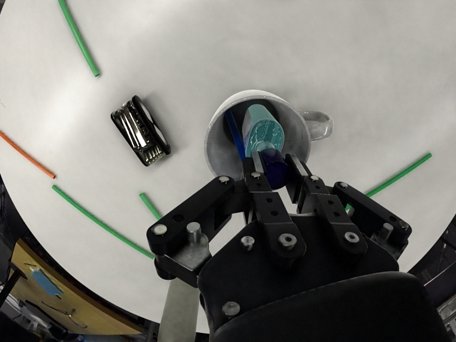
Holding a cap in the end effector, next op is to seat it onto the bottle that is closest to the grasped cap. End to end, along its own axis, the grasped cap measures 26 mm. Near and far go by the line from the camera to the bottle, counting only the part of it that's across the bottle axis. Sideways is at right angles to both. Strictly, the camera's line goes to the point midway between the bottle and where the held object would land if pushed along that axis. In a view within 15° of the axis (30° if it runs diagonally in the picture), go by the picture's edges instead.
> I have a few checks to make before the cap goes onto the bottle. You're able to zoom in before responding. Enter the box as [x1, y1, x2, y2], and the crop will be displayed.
[210, 110, 310, 210]
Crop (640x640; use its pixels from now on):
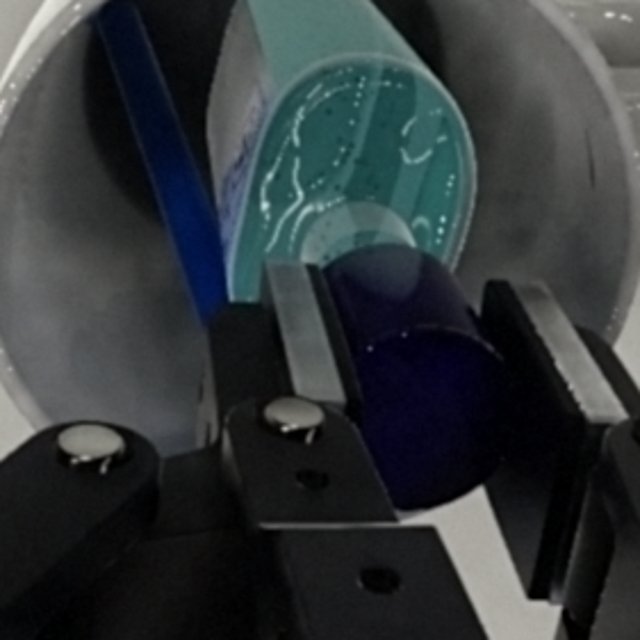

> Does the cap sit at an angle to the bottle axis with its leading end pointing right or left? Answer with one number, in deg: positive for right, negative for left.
-1

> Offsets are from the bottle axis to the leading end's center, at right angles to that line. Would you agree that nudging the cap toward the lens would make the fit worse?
No

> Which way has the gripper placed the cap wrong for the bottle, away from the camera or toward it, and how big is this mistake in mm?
Away from the camera, 4.1 mm.

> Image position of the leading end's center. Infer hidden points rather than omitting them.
(381, 324)

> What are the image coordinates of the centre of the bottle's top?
(360, 257)

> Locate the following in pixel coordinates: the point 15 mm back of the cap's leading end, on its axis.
(401, 378)

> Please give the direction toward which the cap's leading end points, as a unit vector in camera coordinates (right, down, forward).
[0.01, -0.46, 0.89]

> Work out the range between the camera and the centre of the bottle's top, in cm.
18.4 cm

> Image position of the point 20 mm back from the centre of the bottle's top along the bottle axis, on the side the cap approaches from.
(383, 320)

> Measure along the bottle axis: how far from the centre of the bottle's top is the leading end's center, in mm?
12.5 mm

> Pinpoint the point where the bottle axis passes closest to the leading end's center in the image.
(374, 295)

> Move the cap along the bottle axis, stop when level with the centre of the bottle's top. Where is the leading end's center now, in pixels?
(367, 285)
